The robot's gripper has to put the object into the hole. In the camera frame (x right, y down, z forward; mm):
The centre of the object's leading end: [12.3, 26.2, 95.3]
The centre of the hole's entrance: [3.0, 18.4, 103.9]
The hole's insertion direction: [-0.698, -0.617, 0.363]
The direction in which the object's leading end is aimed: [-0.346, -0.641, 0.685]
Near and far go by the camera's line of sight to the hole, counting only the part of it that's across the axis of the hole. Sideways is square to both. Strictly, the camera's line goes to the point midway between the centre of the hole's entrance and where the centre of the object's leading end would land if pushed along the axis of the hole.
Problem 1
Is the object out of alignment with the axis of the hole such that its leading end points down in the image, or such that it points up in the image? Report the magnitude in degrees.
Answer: 17° up
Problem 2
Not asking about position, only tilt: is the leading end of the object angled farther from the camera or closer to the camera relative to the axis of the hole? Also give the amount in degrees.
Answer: 22° farther
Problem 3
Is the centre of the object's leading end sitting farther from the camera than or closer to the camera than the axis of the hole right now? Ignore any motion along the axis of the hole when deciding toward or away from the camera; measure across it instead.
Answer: Closer
